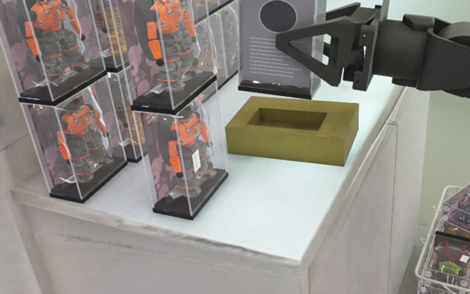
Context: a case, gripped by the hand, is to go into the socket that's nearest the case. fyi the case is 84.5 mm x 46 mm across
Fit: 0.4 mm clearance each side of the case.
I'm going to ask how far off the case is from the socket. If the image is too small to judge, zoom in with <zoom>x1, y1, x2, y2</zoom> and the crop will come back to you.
<zoom>190, 0, 390, 200</zoom>
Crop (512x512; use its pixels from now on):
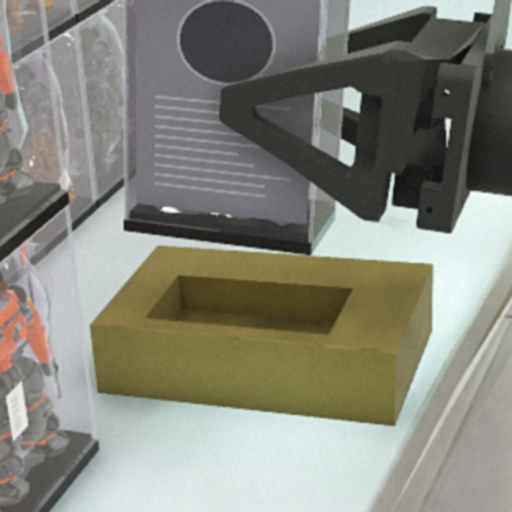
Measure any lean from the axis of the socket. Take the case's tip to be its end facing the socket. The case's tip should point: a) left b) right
b
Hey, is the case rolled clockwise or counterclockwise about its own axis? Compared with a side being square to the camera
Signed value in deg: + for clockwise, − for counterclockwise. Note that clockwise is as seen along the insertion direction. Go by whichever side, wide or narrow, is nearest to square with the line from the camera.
16
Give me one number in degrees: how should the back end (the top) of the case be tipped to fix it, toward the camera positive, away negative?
+2°
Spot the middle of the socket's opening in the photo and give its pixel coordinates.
x=249, y=303
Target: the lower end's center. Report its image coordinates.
x=230, y=225
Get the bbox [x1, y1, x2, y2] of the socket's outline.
[144, 275, 353, 334]
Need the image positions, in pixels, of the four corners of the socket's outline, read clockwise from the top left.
x=178, y=275, x=353, y=288, x=329, y=334, x=144, y=318
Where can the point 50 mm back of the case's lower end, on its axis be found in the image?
x=234, y=115
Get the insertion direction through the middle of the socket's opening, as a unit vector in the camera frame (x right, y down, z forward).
[0.10, 0.87, 0.48]
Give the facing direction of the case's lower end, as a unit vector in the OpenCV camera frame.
[0.01, 0.89, 0.46]
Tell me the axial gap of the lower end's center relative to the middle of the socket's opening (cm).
3.7 cm
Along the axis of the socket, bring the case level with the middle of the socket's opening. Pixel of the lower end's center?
x=234, y=299
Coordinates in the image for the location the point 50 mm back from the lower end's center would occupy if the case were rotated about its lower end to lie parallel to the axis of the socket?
x=224, y=117
